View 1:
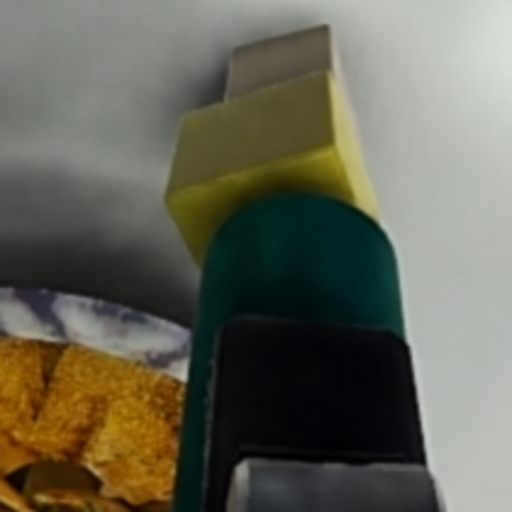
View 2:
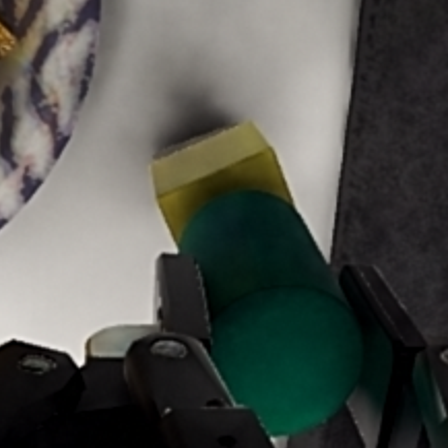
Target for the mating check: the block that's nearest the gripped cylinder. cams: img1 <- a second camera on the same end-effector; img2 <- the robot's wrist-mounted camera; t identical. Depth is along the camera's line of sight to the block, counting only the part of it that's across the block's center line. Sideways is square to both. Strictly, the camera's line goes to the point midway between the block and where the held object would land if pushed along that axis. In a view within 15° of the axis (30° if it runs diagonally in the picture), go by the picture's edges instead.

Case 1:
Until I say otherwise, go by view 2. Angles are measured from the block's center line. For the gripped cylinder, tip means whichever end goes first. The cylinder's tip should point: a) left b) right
a
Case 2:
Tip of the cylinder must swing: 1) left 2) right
1
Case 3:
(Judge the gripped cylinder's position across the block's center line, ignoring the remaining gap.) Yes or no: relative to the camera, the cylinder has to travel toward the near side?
Yes
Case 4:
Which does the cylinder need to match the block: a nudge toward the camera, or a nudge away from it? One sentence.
It needs a nudge toward the camera.
